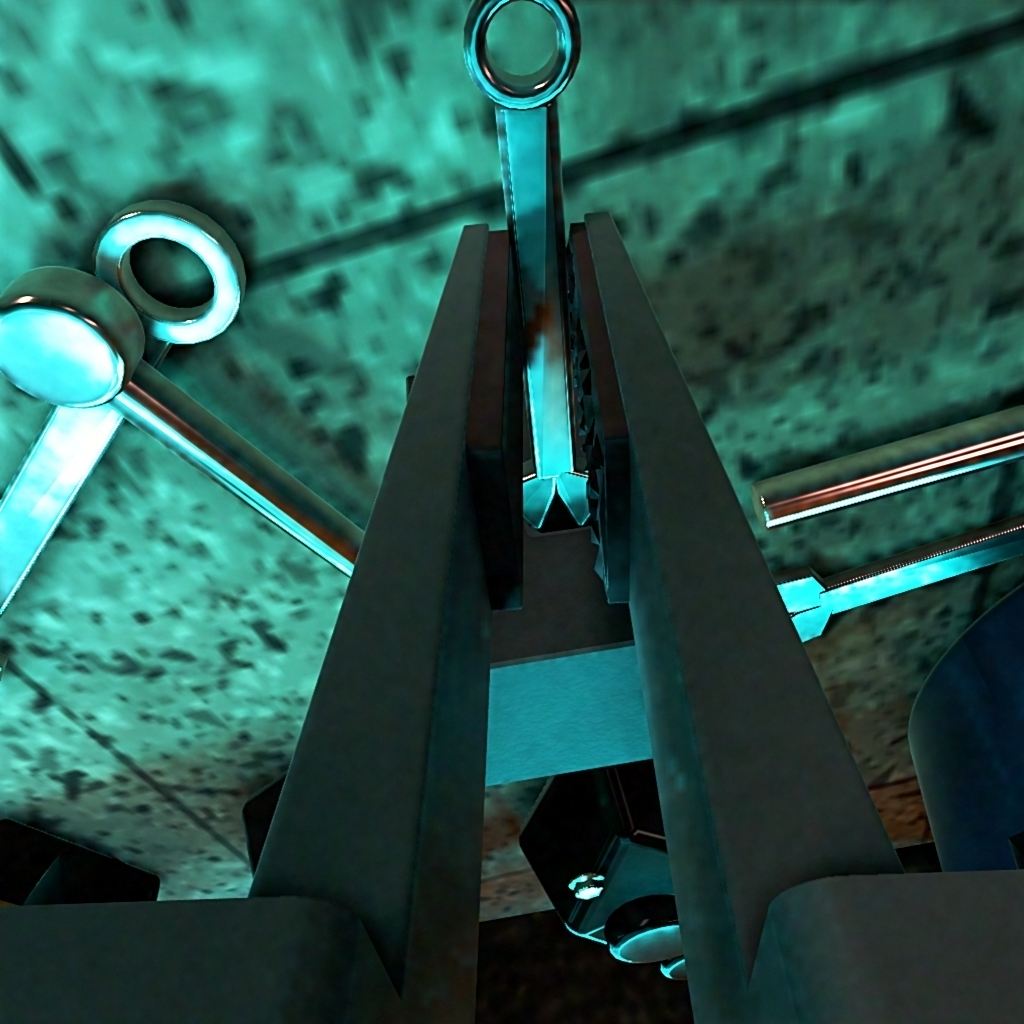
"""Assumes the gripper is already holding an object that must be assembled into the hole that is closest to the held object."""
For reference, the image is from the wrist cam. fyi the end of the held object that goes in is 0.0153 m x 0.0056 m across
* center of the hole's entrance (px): (579, 515)
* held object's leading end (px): (558, 520)
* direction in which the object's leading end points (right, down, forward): [0.10, 0.74, 0.67]
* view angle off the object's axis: 47.0°
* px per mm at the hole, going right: 5.6
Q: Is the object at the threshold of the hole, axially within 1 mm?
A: yes
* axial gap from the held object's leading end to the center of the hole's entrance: 0.6 mm
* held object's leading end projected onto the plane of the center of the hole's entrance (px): (558, 522)
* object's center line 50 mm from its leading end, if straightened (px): (534, 243)
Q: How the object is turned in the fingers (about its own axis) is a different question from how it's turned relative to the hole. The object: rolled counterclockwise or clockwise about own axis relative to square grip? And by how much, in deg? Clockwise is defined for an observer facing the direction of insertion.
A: counterclockwise, 0.4°
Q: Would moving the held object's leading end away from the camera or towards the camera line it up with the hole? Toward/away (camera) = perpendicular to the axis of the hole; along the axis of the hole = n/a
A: away
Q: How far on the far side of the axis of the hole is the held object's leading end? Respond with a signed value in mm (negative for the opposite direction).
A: -1.7
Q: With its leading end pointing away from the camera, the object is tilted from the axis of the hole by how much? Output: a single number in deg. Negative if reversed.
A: 0.9
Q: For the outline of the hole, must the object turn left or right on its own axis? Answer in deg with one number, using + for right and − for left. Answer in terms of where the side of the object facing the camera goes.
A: 6.8
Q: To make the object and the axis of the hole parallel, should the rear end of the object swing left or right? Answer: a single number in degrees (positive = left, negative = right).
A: 0.3
